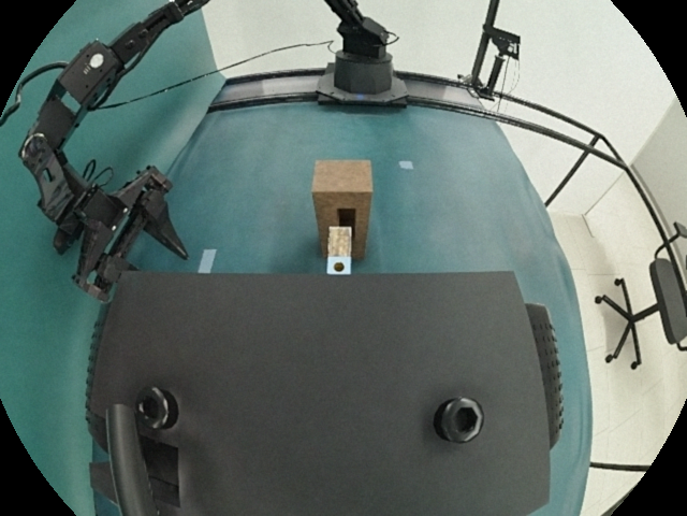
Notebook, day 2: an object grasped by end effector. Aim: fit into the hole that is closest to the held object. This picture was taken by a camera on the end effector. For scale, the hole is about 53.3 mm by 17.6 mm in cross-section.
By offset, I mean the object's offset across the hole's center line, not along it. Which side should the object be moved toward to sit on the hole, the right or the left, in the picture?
right

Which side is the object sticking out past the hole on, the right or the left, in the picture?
left

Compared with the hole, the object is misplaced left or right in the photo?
Left

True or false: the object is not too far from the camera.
True

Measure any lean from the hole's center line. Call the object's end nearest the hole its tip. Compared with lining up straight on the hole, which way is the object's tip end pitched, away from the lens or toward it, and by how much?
Toward the lens, 2°

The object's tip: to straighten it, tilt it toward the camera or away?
Away, by 2°.
